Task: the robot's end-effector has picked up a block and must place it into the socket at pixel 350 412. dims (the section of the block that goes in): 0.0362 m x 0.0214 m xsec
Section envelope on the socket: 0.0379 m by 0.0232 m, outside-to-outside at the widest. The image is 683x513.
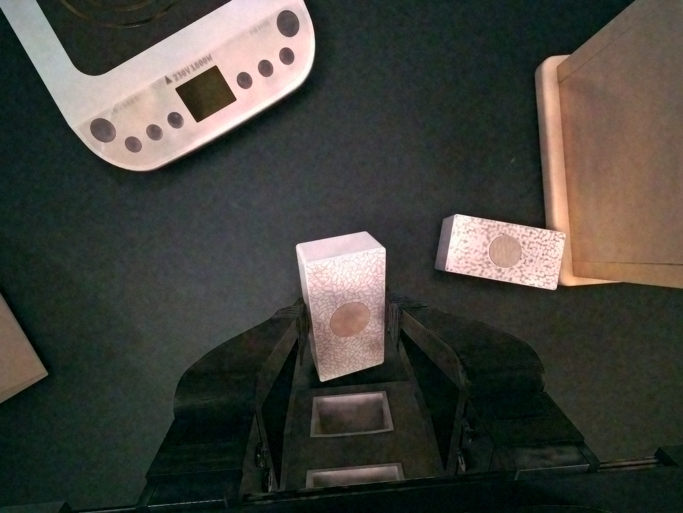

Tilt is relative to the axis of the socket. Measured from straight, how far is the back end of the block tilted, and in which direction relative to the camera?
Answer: 7°, toward the camera

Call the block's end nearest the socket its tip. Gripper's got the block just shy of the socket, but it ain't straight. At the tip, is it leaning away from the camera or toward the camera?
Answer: Away

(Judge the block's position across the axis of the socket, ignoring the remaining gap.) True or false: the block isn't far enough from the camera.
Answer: False

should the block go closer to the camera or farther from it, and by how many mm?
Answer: closer to the camera, 14.9 mm

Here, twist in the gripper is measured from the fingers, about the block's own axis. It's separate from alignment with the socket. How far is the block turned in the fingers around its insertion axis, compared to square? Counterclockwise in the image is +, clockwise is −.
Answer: 15°

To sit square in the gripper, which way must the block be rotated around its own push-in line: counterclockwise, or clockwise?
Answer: It must be rotated clockwise, by 15 degrees.

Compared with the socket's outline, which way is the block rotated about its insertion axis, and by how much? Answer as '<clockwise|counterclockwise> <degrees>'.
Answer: counterclockwise 16
